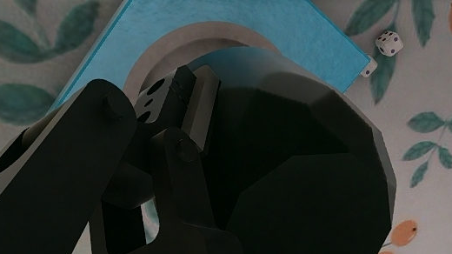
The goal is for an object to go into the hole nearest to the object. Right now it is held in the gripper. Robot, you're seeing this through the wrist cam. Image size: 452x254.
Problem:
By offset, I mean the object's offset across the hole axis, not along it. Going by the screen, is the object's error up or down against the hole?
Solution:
The error is up on the screen.

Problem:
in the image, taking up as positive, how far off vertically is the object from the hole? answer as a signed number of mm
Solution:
+5.9 mm

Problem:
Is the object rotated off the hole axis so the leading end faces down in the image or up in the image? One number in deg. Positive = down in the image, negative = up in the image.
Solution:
1

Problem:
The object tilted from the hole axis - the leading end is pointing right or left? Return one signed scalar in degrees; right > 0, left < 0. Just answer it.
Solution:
-1

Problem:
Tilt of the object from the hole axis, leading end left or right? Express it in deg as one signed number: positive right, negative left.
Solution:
-1

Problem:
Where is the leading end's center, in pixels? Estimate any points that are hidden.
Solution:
[239, 144]

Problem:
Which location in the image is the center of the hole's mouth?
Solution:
[213, 115]

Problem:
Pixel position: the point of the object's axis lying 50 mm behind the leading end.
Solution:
[285, 205]

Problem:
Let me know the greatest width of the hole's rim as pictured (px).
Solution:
152 px

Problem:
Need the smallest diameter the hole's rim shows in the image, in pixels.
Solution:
142 px

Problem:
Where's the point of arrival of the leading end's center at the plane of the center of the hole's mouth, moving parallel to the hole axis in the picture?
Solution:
[211, 104]

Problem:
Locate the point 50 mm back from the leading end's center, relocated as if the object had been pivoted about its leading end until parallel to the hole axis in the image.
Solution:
[281, 207]
